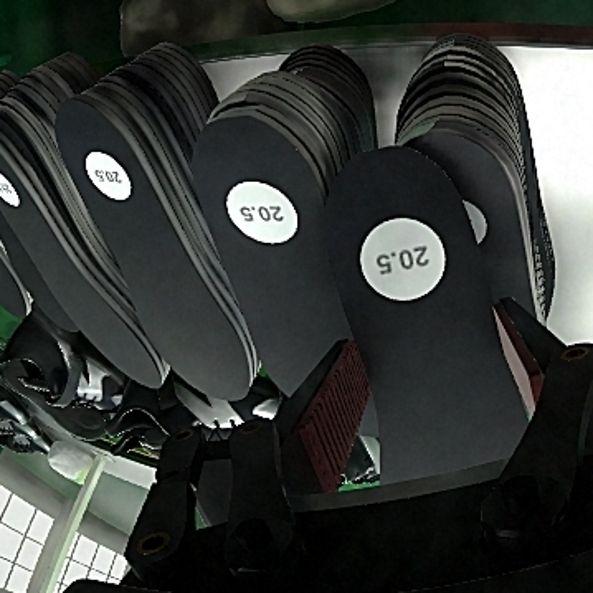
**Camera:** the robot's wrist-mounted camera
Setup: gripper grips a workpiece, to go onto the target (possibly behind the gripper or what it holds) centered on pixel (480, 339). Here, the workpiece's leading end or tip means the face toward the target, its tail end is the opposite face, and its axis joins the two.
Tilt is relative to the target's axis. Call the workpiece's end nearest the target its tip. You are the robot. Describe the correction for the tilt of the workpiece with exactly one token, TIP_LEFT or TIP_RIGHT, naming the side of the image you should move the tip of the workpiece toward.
TIP_RIGHT
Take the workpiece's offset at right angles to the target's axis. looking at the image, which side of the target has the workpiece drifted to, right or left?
left
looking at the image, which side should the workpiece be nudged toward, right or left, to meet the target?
right
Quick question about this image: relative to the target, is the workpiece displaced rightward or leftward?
It's displaced leftward.
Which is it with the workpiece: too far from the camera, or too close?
Too close to the camera, 7.3 mm.
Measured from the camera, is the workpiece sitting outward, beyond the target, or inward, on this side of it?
Inward
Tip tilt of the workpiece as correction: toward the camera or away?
As correction, the tip should be tilted 27° toward the camera.
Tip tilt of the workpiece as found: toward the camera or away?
As found, the tip is tilted 27° away from the camera.
